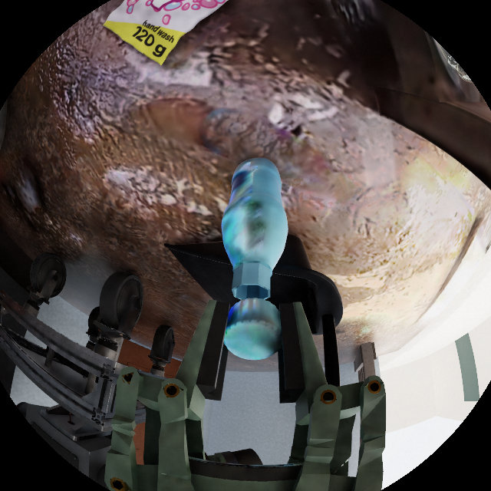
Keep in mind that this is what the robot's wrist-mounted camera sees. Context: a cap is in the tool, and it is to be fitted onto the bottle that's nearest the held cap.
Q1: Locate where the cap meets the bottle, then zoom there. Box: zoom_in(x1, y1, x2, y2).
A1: zoom_in(200, 240, 330, 370)
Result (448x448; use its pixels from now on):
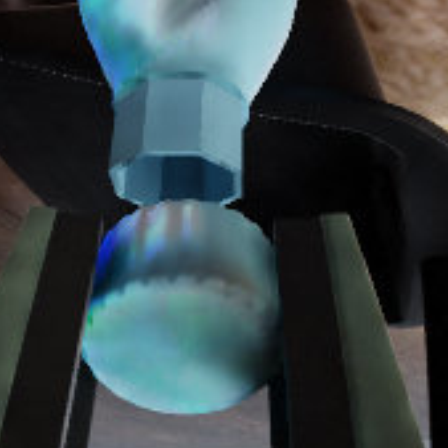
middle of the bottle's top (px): [176, 184]
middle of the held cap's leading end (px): [186, 274]
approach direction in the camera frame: [0.07, -0.73, 0.68]
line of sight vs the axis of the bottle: 61.5°
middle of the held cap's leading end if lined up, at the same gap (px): [169, 280]
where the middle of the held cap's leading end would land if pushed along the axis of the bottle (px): [192, 176]
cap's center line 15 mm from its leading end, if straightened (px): [181, 357]

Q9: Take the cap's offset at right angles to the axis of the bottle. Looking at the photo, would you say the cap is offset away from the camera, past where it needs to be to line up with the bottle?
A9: No

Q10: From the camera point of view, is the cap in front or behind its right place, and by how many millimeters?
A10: In front, 3.4 mm

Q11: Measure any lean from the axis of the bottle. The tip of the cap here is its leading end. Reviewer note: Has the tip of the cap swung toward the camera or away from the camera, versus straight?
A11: The tip has swung 30.6° away from the camera.

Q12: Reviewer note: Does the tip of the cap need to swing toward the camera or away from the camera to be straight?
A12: The tip needs to swing 30.6° toward the camera.
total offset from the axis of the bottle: 0.0044 m
